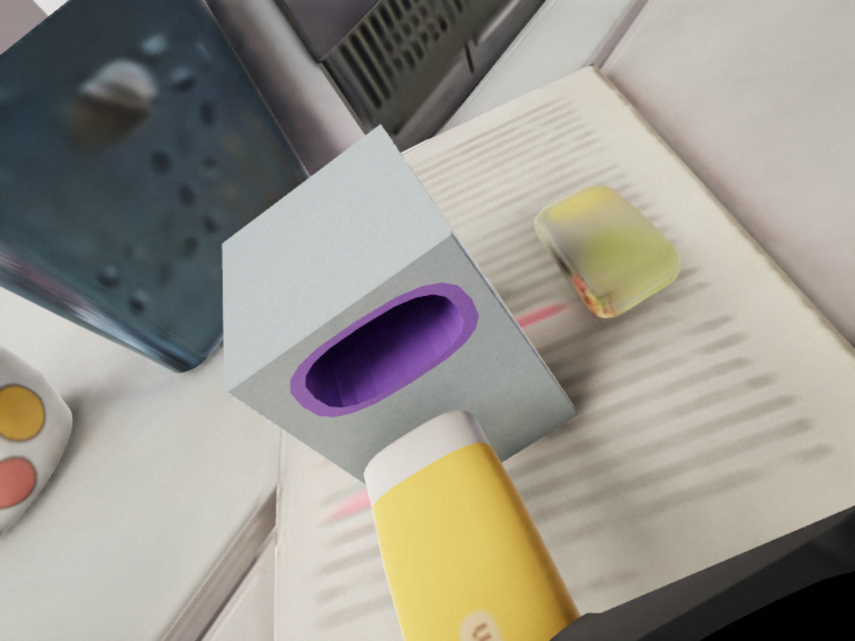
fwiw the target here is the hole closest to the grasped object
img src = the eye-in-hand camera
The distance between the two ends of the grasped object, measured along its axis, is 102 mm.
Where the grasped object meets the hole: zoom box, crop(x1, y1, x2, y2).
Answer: crop(260, 120, 730, 590)
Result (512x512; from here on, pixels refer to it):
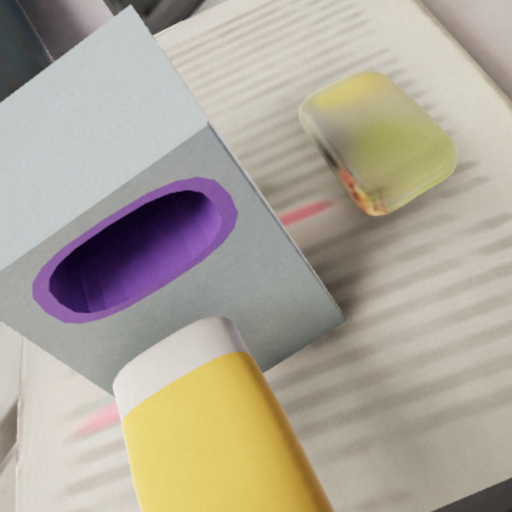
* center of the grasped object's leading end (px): (172, 351)
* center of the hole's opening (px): (136, 254)
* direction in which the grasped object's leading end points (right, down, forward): [-0.31, -0.64, 0.70]
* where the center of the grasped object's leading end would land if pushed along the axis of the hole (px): (162, 321)

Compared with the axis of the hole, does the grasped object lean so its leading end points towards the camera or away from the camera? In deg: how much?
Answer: 4.1° towards

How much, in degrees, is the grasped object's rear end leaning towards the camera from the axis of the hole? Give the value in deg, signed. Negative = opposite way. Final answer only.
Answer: -4.1

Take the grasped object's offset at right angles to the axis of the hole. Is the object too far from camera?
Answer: Yes

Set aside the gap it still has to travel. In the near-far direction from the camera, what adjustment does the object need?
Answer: Move it nearer the camera.

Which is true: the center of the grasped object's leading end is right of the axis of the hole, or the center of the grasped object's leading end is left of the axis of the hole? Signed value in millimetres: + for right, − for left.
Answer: 0.4
